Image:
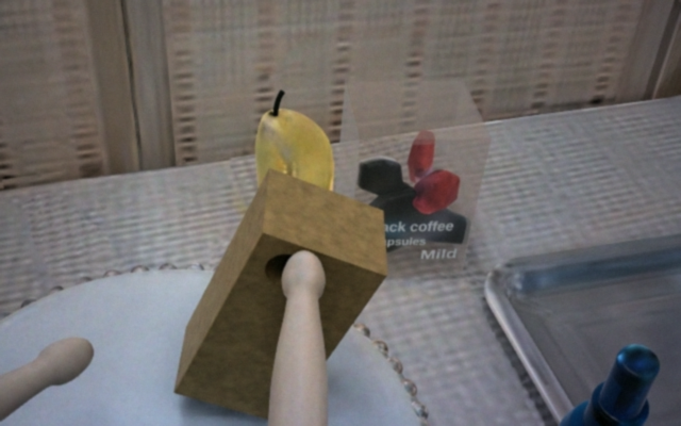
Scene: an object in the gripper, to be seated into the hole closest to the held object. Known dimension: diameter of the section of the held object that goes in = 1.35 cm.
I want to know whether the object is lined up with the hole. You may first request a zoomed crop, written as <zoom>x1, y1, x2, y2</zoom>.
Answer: <zoom>210, 160, 440, 390</zoom>
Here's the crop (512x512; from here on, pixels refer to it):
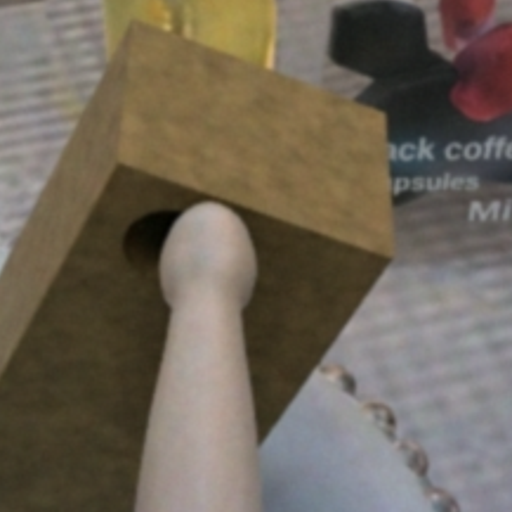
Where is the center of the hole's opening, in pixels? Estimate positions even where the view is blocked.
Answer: [171, 246]
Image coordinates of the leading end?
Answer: [210, 215]
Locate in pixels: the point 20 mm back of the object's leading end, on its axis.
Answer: [206, 315]
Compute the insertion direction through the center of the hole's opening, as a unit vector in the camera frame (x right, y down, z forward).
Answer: [0.00, -0.64, 0.77]
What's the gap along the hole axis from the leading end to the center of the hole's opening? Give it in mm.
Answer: 1 mm
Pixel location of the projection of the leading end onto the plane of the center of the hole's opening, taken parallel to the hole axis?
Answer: [210, 211]
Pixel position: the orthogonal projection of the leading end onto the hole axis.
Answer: [170, 249]
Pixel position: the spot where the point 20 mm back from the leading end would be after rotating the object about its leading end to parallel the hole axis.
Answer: [205, 315]
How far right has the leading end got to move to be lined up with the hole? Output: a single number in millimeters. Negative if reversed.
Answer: -5
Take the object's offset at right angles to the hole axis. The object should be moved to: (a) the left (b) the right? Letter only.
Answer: a
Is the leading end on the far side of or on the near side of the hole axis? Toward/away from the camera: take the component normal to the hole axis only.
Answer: Near side
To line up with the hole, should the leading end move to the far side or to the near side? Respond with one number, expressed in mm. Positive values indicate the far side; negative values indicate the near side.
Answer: 7
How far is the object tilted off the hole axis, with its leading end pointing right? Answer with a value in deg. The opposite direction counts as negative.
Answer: 0
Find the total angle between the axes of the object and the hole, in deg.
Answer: 1 degree
